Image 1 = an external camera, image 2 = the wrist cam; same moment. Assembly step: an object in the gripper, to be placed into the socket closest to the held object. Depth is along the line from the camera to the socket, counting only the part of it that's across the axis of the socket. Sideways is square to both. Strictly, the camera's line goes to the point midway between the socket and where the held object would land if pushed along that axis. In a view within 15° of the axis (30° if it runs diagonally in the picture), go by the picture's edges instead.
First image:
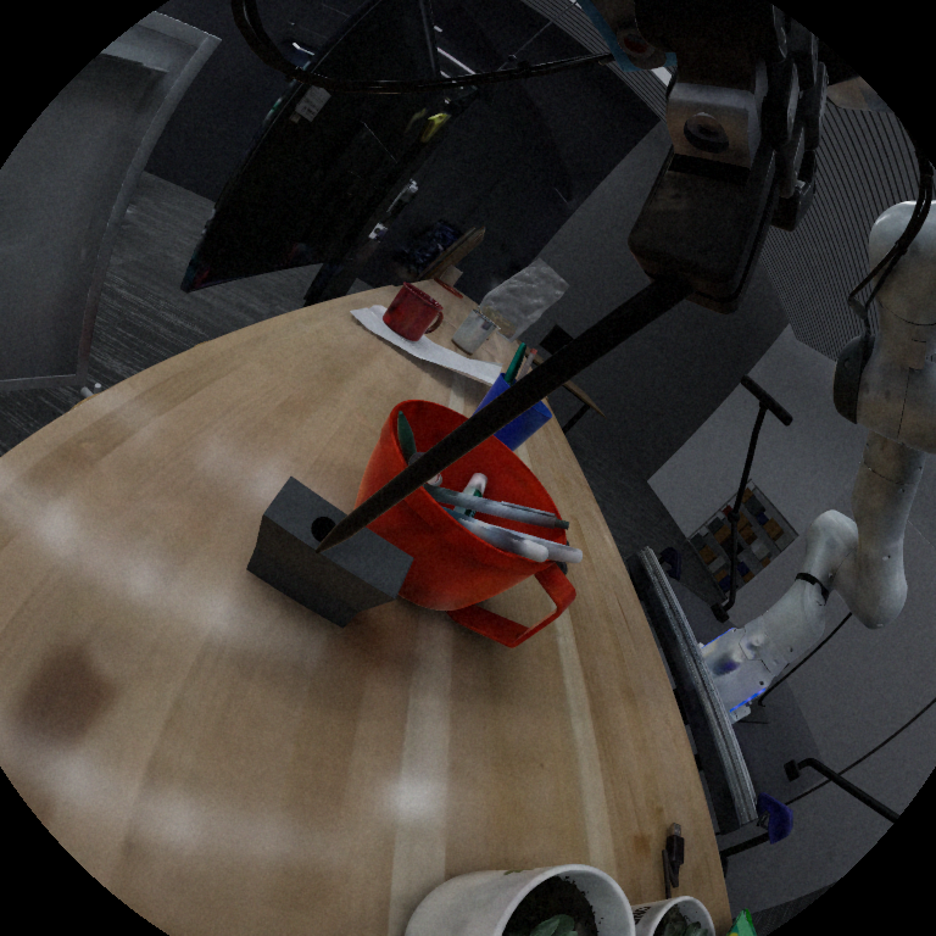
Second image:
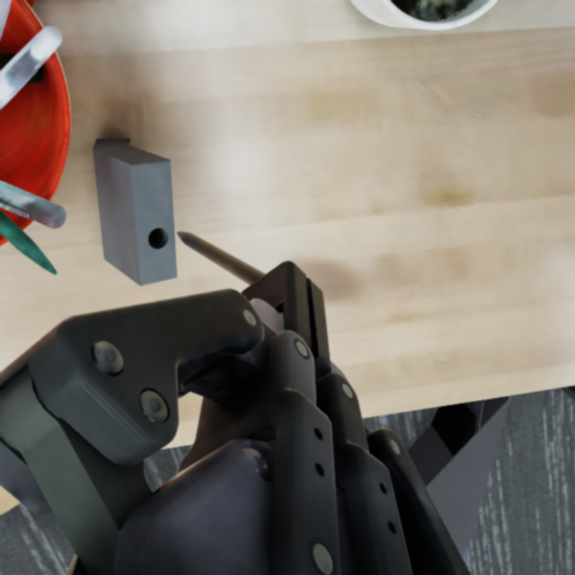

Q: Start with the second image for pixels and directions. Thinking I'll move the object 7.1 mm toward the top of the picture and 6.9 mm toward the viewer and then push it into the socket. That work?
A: Not yet. That move goes the wrong way. Tilt the object's back end 15° away from the viewer, pivoting on its leading end. Shift the object 7.1 mm toward the bottom of the picture and 6.9 mm toward the viewer. Then push it straight in.
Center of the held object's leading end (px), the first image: [317, 551]
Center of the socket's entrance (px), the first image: [324, 529]
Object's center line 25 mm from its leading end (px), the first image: [350, 525]
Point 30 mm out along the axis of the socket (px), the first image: [346, 502]
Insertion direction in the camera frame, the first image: [-0.54, 0.42, 0.73]
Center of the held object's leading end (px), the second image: [178, 233]
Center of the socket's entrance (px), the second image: [158, 238]
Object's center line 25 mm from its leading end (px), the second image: [191, 240]
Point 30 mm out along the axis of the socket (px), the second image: [187, 255]
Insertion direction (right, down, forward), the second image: [-0.58, -0.31, 0.75]
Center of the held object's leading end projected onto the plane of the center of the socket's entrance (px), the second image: [176, 231]
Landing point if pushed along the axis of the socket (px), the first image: [315, 553]
